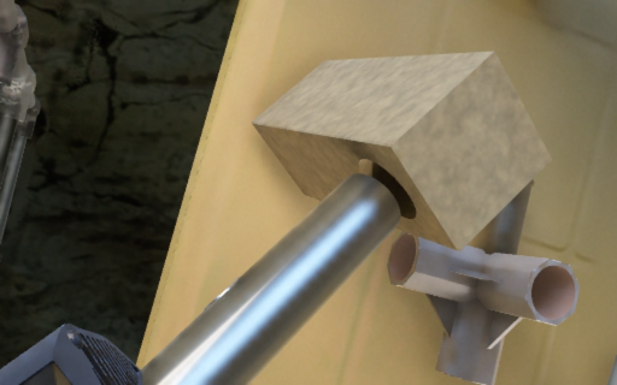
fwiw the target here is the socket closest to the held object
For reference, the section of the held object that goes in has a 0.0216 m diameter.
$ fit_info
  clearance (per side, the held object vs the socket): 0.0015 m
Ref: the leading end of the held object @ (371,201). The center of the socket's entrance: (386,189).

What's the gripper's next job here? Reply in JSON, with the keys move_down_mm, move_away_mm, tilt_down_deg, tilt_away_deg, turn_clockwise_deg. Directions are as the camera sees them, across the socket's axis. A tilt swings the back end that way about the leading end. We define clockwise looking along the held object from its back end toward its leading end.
{"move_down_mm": 0.3, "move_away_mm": 0.0, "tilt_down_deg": -2, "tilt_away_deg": 19, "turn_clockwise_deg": 0}
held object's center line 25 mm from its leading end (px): (322,251)
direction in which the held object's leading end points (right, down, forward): [0.63, -0.57, 0.53]
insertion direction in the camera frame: [0.72, -0.65, 0.23]
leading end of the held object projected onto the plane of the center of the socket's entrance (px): (386,188)
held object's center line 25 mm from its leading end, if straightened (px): (313,256)
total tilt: 19°
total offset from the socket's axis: 0 mm
